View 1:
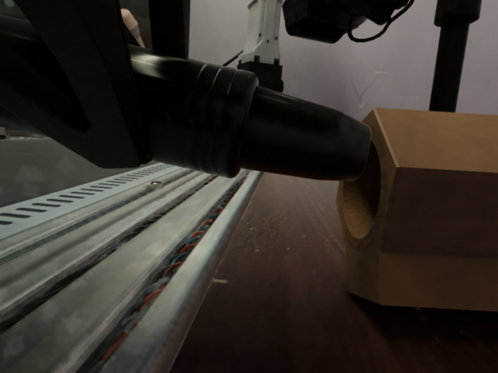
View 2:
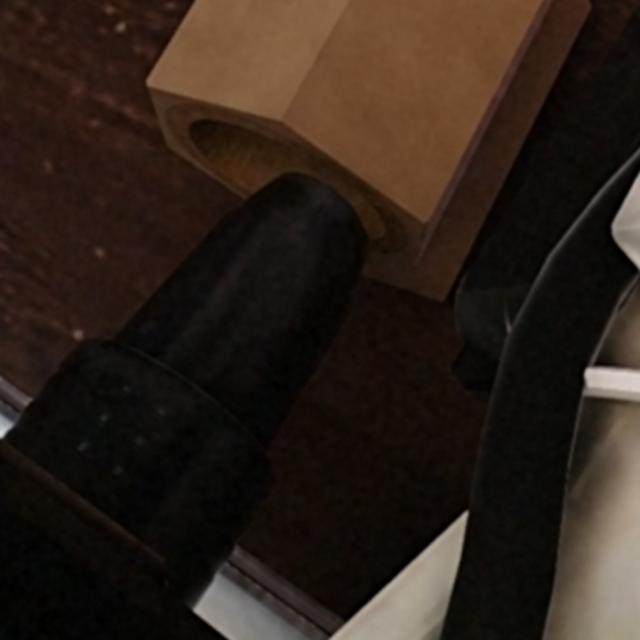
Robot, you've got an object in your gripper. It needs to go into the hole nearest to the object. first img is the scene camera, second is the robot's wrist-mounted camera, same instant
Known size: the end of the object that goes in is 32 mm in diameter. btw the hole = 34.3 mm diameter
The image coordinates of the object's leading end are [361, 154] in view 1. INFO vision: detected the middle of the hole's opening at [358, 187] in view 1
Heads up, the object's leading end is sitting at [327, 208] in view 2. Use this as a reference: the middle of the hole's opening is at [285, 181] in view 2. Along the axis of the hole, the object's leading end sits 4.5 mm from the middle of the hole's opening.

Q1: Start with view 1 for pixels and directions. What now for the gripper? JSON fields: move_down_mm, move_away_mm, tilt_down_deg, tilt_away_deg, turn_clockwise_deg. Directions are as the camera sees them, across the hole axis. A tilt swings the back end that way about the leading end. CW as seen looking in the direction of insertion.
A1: {"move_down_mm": 10.7, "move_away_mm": 12.5, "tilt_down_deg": 10, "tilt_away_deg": -4, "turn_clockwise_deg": 0}
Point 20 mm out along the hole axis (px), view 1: [300, 184]
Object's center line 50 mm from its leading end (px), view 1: [199, 117]
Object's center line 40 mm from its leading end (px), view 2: [159, 439]
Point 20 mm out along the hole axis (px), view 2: [222, 294]
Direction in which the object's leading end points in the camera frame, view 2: [0.53, -0.74, 0.42]
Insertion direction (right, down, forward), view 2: [0.46, -0.84, 0.30]
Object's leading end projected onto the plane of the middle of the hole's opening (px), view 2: [342, 181]
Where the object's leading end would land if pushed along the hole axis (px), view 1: [376, 155]

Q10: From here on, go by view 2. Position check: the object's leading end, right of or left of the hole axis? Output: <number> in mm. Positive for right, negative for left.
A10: 7

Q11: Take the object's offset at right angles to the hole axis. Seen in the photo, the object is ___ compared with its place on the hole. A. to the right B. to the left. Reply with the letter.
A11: A
